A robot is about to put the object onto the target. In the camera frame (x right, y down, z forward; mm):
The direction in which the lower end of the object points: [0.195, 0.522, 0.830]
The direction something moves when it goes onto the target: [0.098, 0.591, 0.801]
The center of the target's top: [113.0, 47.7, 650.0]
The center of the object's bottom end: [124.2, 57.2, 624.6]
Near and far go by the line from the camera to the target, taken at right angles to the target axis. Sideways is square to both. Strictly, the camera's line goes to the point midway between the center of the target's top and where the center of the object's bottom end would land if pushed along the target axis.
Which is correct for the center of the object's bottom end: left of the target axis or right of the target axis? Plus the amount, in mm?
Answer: Right, 16.7 mm
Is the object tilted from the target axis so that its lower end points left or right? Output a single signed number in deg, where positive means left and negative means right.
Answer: -4.7
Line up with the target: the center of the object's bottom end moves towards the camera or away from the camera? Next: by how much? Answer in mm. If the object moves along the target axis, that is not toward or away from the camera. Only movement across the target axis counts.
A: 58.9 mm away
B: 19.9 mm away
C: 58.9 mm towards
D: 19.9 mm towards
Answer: B
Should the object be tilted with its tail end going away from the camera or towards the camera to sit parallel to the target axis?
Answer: Away
